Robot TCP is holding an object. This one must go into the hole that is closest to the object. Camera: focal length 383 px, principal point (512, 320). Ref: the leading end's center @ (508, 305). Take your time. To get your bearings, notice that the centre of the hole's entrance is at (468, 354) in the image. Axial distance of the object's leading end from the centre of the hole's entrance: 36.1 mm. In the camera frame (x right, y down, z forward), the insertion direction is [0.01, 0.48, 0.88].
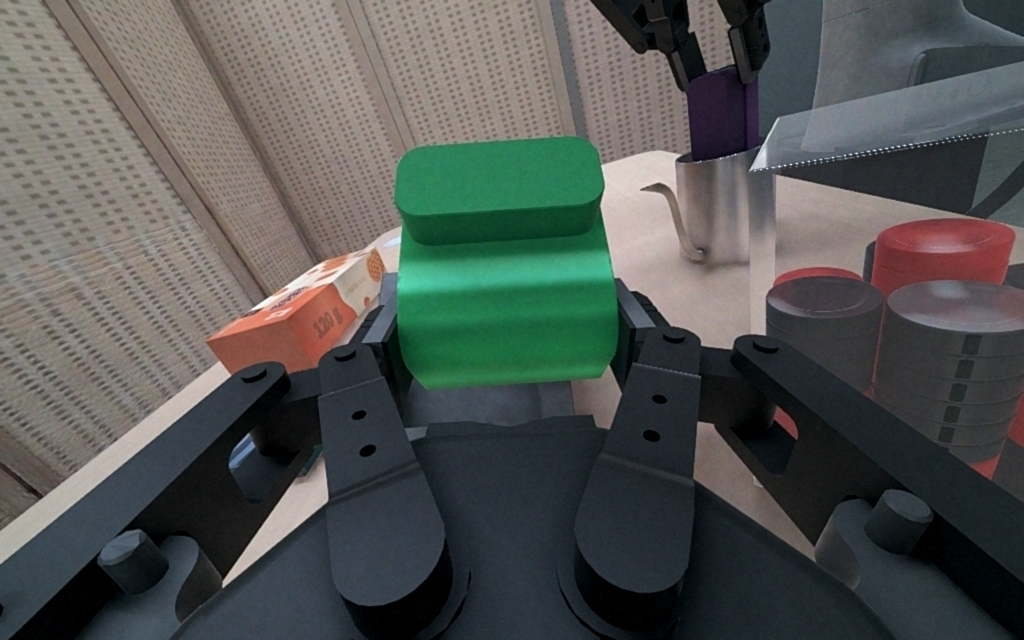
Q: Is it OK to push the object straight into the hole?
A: No. Swing the object's tail end 3° to the far side, pivoting on its leading end. Move the object 20 mm left and 2 mm to the near side. Then slide it straight in.
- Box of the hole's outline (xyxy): [393, 292, 544, 428]
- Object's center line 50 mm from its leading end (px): (500, 219)
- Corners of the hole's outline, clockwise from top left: (404, 299), (531, 292), (544, 419), (393, 428)
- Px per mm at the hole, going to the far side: 2.0
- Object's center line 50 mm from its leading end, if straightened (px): (505, 211)
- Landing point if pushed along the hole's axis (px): (509, 344)
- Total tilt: 3°
